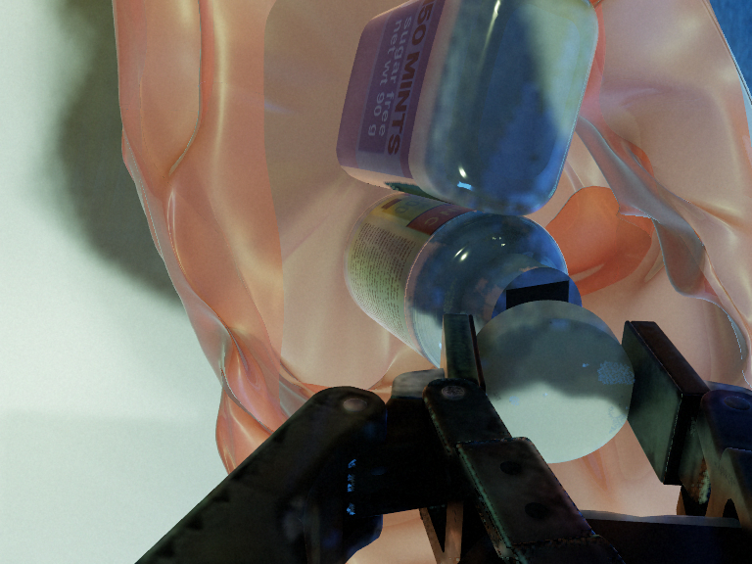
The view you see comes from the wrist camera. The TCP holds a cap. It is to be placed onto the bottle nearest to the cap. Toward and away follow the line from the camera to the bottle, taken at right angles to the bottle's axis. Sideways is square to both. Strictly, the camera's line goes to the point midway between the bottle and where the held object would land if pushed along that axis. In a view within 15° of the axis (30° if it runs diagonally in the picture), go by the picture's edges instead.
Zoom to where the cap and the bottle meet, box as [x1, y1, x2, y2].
[350, 210, 680, 540]
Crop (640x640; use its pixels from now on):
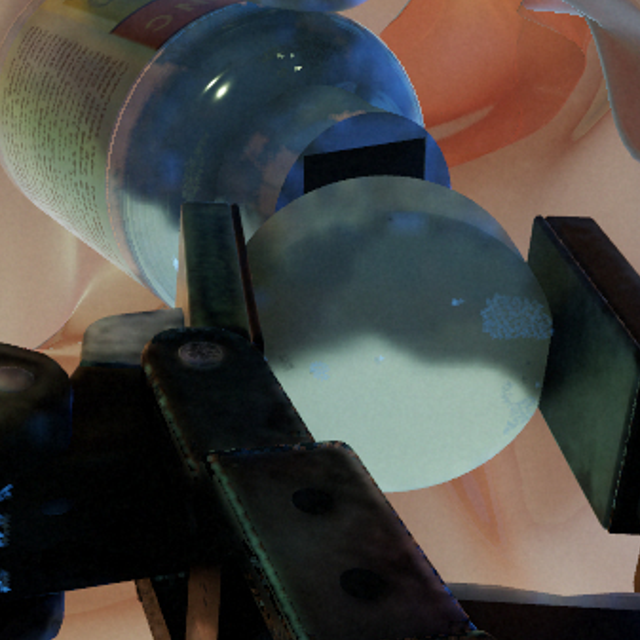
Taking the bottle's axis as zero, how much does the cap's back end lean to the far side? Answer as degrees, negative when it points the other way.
-19
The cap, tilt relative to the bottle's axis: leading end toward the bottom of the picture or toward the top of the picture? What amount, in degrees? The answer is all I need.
19 degrees up
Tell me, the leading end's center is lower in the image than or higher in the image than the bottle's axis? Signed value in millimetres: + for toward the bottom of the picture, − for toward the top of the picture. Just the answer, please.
11.6
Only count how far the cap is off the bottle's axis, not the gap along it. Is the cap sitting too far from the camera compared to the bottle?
No
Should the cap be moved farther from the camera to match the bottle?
Yes
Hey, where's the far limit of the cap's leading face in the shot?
(491,393)
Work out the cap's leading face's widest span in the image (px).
310
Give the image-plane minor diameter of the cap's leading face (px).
266
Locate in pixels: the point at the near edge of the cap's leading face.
(252,235)
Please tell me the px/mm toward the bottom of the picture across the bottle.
6.8
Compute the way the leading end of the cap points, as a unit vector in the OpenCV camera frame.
[0.06, -0.36, 0.93]
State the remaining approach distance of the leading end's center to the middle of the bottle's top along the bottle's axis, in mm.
20.8 mm
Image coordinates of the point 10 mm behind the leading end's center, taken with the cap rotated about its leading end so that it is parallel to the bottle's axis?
(422,343)
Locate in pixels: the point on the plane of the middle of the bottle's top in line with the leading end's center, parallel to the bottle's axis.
(288,265)
